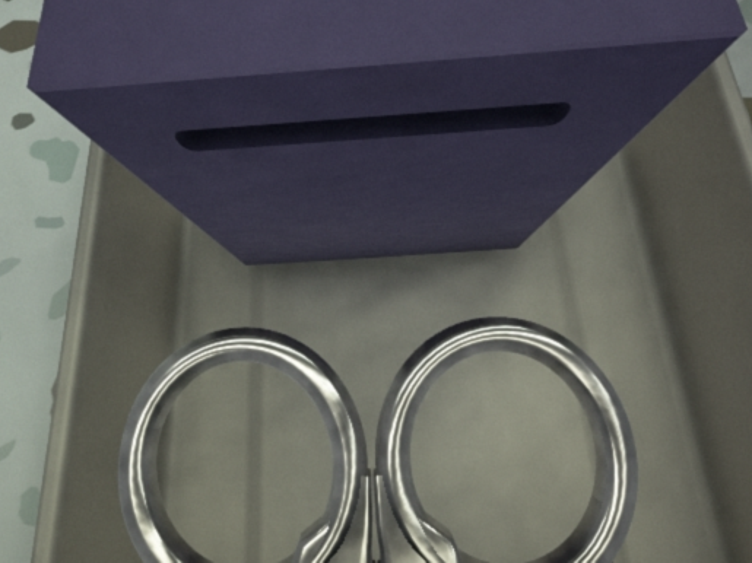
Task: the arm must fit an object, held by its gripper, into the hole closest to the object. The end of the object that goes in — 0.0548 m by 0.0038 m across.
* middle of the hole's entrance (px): [369, 128]
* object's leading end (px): [365, 321]
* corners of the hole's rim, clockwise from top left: [168, 131], [576, 101], [559, 125], [186, 152]
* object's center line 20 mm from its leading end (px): [374, 517]
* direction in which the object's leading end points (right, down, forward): [-0.04, -0.98, 0.22]
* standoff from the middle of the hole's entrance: 28.9 mm
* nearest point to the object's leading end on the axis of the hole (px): [382, 327]
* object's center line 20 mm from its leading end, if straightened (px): [377, 525]
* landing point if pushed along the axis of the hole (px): [353, 100]

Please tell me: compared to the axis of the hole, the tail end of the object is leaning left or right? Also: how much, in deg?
left, 0.7°

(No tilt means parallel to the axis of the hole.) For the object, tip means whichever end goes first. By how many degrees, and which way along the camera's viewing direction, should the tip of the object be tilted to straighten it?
6.3° away from the camera

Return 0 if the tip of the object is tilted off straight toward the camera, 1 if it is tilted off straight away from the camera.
0

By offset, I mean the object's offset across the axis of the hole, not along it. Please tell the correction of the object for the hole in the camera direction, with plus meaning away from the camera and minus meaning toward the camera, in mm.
+8.0 mm
